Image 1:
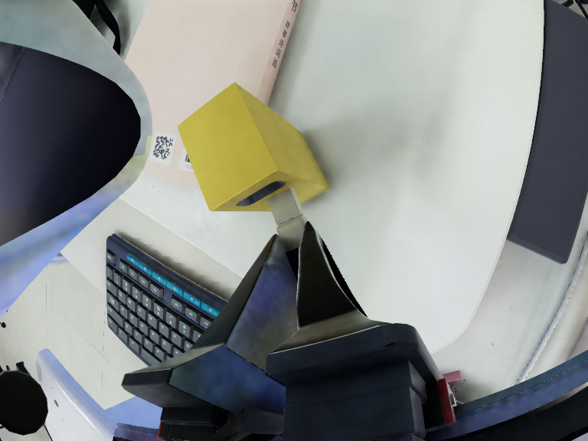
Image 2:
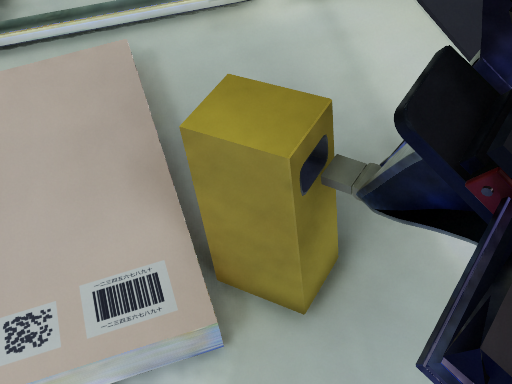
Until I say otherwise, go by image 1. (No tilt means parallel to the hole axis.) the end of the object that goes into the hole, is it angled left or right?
right
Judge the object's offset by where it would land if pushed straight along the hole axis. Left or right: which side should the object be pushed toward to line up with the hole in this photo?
left
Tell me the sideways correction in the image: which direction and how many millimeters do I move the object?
Left, 7.3 mm
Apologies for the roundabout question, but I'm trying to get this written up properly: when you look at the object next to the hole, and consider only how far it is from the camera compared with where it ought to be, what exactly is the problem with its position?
It's too far from the camera
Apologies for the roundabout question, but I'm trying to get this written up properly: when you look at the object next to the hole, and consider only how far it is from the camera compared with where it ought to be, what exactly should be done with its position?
Move it closer to the camera
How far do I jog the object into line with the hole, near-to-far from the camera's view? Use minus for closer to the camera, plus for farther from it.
-3.5 mm
